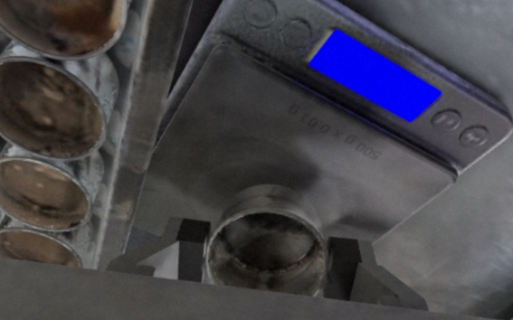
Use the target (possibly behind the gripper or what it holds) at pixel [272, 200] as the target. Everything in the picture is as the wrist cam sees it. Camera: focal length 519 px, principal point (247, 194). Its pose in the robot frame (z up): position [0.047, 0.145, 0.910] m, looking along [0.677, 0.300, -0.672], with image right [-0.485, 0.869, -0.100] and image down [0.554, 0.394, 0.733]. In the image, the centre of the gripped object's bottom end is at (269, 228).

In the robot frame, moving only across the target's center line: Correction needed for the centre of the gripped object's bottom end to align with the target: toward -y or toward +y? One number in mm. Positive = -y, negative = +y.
+0.2
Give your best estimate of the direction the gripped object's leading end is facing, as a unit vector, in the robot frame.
[0.31, 0.16, -0.94]
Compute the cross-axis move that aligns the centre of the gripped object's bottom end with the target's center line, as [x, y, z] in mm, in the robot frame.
[-0.8, -0.2, 0.0]
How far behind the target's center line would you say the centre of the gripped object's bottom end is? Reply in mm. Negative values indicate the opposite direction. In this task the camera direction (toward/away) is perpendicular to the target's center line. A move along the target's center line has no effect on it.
+0.9
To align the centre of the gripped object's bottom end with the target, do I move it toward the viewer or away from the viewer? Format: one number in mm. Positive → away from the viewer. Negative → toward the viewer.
-0.9
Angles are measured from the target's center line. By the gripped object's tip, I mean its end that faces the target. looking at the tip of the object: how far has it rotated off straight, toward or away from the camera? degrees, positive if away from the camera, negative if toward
+21°
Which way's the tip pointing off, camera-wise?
Away from the camera.
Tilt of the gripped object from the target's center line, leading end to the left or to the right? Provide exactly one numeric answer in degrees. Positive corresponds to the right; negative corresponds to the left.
0
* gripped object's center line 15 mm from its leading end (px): (267, 250)
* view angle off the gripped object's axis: 31°
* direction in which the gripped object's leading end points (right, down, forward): [0.08, -0.45, 0.89]
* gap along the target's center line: 13.8 mm
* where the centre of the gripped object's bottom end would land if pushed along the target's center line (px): (271, 201)
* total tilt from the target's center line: 21°
